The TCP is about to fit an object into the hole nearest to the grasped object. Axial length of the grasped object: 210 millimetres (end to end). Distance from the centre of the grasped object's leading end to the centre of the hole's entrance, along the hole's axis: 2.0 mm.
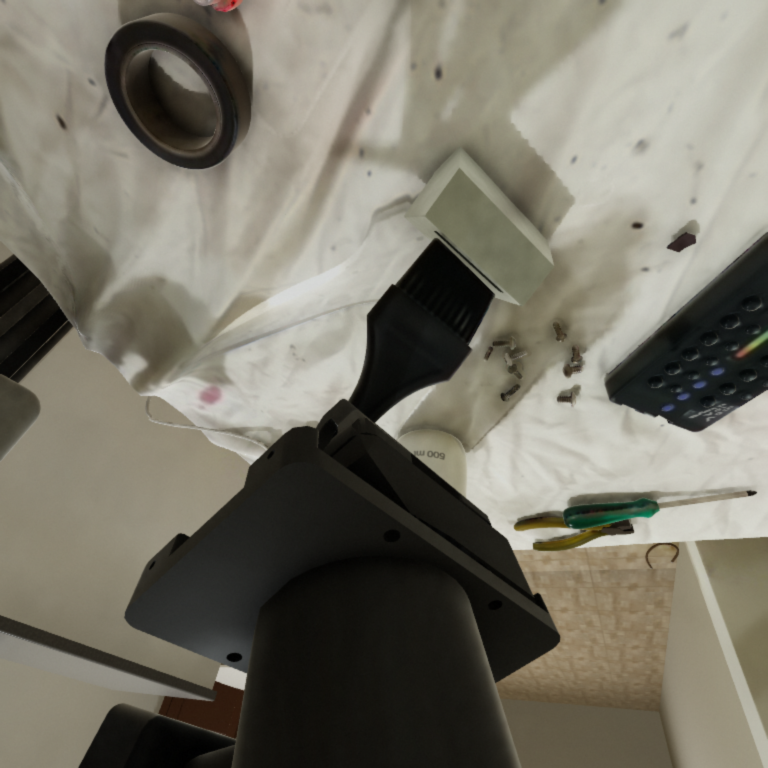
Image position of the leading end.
[467, 267]
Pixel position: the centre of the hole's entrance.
[470, 263]
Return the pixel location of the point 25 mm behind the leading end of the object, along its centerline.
[435, 310]
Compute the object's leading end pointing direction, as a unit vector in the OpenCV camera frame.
[0.59, -0.81, 0.00]
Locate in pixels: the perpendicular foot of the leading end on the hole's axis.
[467, 266]
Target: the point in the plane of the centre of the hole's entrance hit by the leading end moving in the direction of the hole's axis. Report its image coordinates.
[470, 263]
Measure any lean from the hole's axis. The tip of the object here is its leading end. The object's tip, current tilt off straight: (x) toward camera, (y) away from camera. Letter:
y
